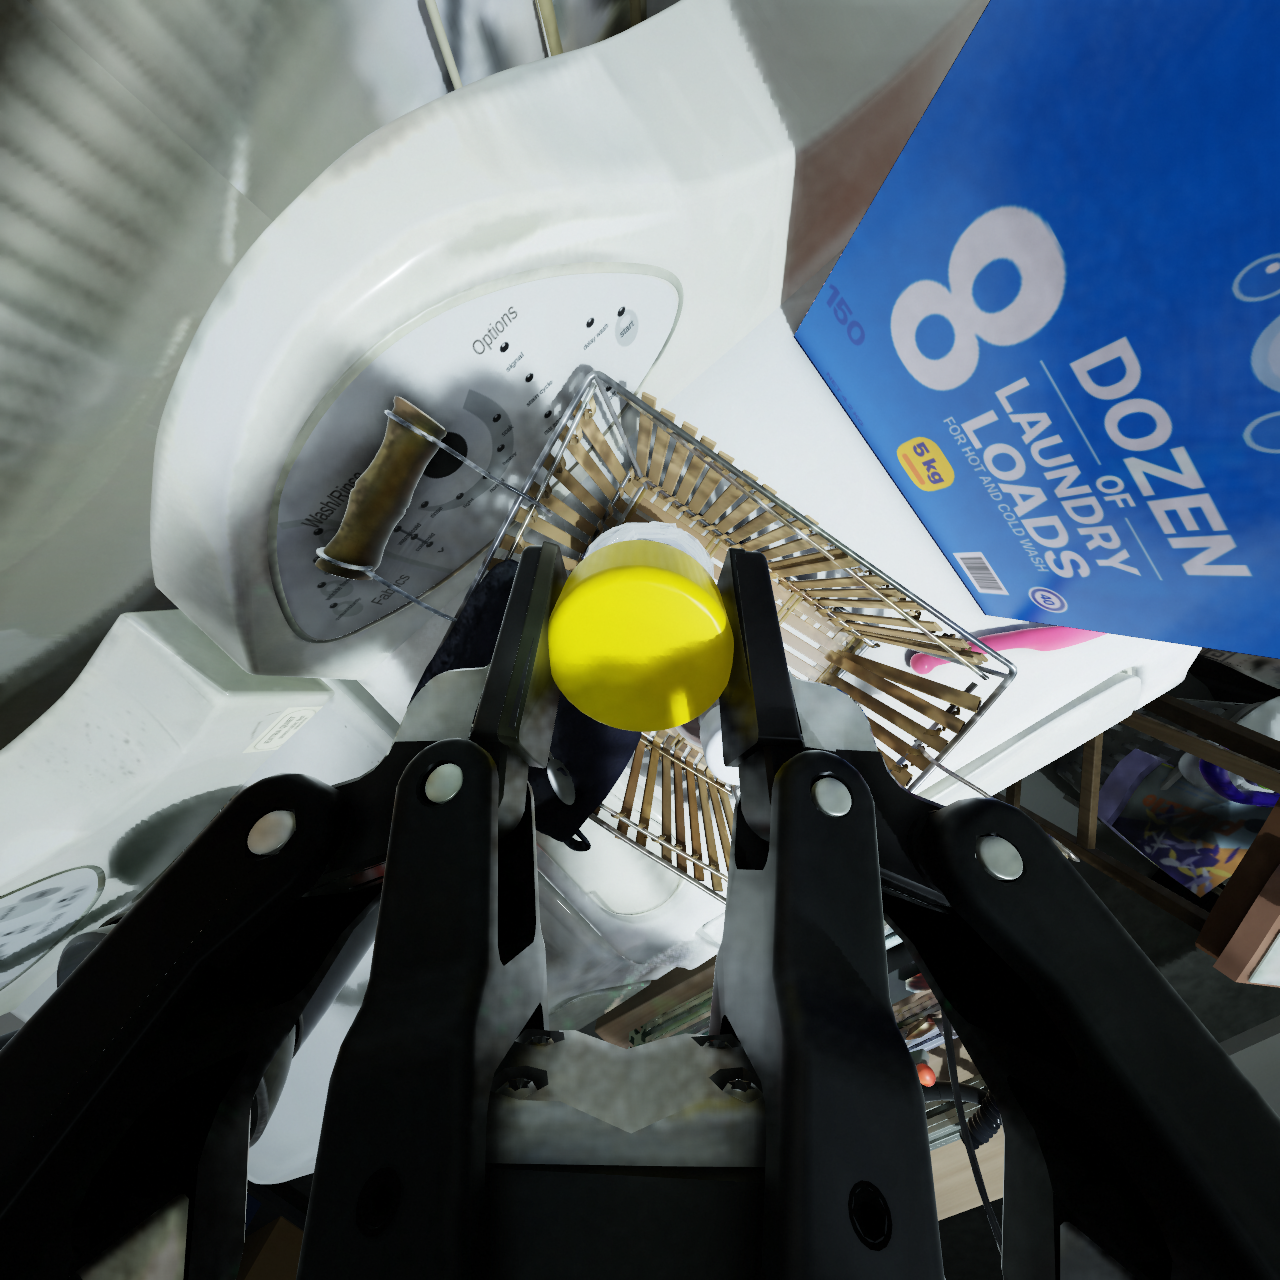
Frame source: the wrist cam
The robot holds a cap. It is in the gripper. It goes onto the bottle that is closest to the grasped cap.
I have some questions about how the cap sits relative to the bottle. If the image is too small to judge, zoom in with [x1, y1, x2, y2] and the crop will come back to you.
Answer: [570, 520, 830, 780]
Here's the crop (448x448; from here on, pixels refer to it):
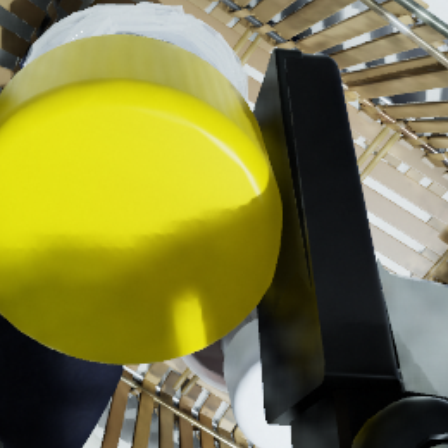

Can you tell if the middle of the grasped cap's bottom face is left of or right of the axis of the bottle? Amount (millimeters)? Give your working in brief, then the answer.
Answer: Leading end at (123, 175), bottle at (151, 116)
Gap along the axis ≈ 15.7 mm
Pushed straight on, it lands at (126, 158)
Its miss has a component of 24.6 px left
Scale that way ≈ 6.75 px/mm
Offset = 24.6 / 6.75 = 3.6 mm
Answer: 3.6 mm left

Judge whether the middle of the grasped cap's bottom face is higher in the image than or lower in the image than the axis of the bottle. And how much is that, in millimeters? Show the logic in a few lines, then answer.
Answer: Leading end at (123, 175), bottle at (151, 116)
Gap along the axis ≈ 15.7 mm
Pushed straight on, it lands at (126, 158)
Its miss has a component of 42.5 px down in the image
Scale that way ≈ 6.75 px/mm
Offset = 42.5 / 6.75 = 6.3 mm
Answer: 6.3 mm lower

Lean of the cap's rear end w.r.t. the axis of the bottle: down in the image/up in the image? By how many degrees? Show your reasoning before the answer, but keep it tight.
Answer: Leading end at (123, 175)
10 mm back along its center line: (121, 216)
If it were straight, that would be at (121, 189)
The difference has a component of 27.7 px down in the image
At about 8.83 px/mm, that's 27.7 / 8.83 = 3.1 mm
Its rear end leans asin(3.1 / 10) = 18° that way, so its leading end points up in the image
Answer: 18 degrees down
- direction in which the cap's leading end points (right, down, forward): [0.03, -0.51, 0.86]
